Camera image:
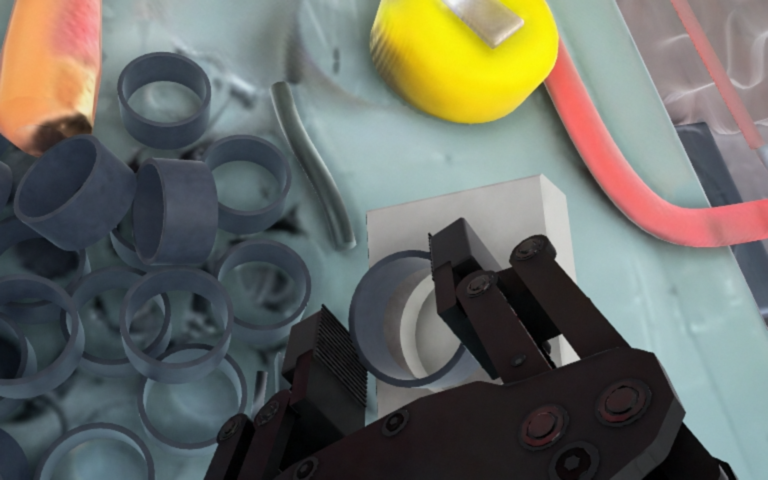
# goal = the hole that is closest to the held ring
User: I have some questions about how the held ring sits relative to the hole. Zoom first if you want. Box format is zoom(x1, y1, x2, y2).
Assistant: zoom(320, 180, 620, 480)
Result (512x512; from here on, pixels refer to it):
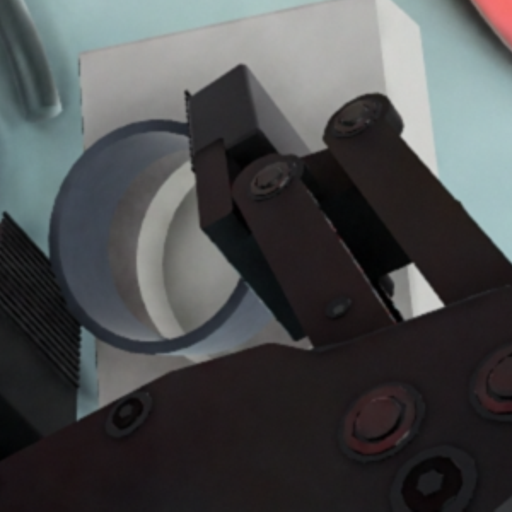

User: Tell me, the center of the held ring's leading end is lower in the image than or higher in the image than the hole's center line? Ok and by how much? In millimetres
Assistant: 0 mm

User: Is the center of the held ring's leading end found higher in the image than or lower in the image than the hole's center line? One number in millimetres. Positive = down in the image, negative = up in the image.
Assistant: 0

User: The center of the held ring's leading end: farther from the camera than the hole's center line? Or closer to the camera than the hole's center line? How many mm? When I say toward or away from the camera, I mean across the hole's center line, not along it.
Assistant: 3 mm farther

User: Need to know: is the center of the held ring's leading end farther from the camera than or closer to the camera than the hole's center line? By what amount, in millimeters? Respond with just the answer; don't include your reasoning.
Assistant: 3 mm farther

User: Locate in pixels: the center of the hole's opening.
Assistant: (239, 256)

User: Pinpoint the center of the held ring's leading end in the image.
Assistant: (194, 244)

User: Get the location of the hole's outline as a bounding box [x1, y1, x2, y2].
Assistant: [137, 143, 349, 372]

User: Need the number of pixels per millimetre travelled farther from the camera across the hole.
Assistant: 6.6

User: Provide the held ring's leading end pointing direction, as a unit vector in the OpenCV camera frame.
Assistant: [0.45, 0.18, 0.87]

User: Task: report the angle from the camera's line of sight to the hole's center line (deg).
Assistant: 23

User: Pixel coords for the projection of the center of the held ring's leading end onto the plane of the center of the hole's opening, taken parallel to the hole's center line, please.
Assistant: (219, 250)
